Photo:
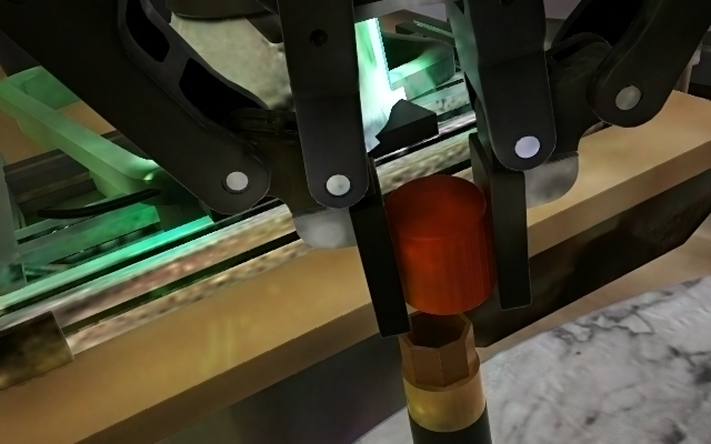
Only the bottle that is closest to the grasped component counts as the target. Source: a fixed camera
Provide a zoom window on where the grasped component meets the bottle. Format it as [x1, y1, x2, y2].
[270, 140, 540, 410]
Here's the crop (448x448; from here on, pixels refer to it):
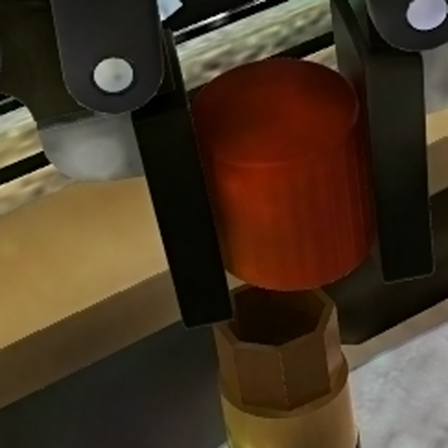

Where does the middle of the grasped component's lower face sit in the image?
(290, 230)

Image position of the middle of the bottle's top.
(272, 311)

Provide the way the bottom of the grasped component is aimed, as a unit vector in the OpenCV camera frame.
[0.17, 0.75, 0.64]

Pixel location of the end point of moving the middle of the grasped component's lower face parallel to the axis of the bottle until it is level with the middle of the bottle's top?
(304, 332)

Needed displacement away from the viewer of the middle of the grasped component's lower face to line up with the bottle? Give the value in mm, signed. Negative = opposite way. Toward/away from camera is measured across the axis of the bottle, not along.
+5.8

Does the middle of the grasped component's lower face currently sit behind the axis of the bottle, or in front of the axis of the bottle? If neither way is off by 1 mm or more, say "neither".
In front

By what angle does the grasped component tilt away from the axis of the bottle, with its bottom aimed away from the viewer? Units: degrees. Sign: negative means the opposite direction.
+10

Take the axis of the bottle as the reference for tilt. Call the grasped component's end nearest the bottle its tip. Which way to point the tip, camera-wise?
Toward the camera.

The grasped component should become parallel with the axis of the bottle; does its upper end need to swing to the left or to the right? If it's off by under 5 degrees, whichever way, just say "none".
none
